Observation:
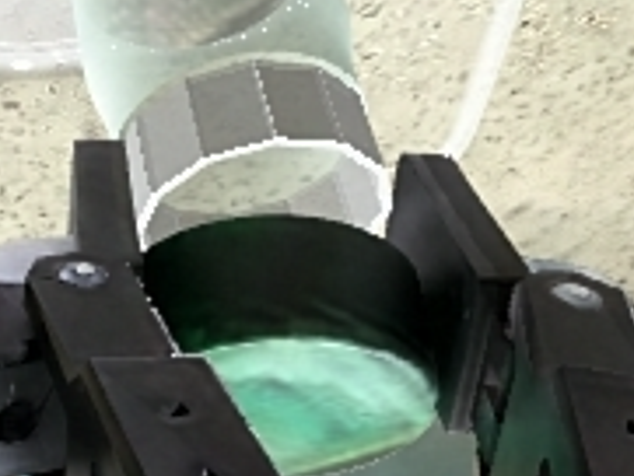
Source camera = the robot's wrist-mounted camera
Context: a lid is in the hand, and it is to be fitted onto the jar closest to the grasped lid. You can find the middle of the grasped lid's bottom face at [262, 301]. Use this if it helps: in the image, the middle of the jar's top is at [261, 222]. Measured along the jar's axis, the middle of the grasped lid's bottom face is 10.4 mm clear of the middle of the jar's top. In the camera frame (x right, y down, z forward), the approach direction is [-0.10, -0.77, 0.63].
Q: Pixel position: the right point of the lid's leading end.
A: [423, 281]

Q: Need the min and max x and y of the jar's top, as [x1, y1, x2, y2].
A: [134, 138, 391, 294]

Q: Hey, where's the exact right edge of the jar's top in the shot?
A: [392, 190]

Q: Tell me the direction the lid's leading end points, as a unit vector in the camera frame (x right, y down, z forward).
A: [0.04, -0.79, 0.61]

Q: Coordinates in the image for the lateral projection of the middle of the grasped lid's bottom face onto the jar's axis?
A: [279, 285]

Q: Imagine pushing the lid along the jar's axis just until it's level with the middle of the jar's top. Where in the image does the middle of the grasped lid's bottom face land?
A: [246, 239]

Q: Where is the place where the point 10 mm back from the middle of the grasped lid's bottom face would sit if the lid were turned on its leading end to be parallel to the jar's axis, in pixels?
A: [279, 365]

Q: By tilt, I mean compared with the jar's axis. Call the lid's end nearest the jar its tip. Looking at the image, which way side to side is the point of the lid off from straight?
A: Right

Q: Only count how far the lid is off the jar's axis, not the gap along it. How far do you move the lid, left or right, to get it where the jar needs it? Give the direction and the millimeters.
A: 2.7 mm right

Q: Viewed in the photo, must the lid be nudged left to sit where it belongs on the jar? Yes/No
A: No

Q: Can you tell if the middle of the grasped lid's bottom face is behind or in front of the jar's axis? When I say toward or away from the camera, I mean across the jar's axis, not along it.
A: behind

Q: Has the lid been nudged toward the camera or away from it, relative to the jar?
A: Away from it
